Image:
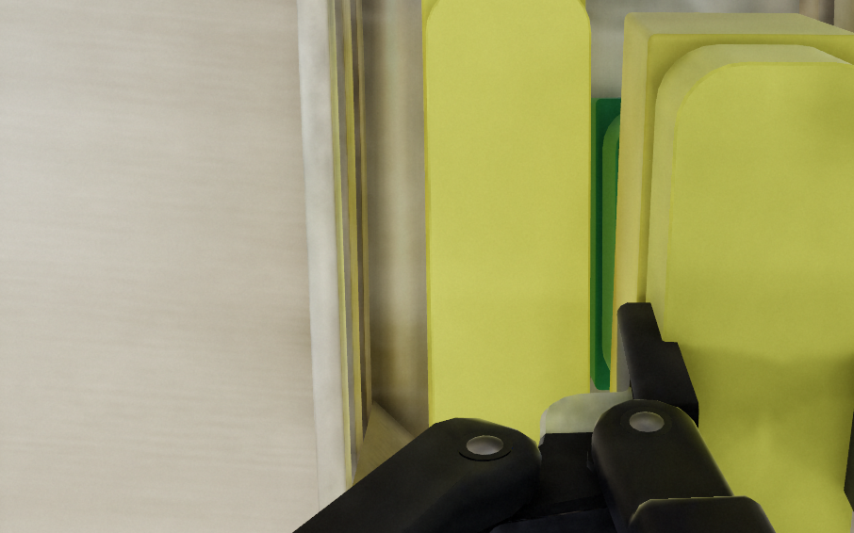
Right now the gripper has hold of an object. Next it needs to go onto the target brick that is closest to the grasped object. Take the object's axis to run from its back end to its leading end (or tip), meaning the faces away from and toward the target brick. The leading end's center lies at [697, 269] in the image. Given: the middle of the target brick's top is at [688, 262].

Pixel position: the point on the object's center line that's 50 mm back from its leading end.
[750, 373]
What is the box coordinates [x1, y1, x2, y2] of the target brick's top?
[613, 105, 764, 412]
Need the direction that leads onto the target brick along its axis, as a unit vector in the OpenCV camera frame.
[-0.02, -0.16, 0.99]
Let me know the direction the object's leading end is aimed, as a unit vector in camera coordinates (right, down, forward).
[0.03, -0.30, 0.95]
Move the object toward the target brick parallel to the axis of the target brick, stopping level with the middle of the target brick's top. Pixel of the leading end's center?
[689, 263]
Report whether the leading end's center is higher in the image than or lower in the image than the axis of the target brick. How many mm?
0 mm
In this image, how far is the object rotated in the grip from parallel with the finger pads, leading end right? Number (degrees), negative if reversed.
-1
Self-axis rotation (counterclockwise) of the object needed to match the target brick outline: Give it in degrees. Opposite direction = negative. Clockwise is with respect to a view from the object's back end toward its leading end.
1
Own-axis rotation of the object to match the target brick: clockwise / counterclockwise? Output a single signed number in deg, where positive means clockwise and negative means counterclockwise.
-1
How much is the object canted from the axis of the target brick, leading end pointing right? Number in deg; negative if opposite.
3
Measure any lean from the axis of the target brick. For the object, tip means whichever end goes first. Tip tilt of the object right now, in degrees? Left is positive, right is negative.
-3°
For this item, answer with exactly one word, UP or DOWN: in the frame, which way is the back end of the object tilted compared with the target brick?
DOWN
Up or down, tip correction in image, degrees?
Down 8°
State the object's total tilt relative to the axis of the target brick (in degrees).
9°
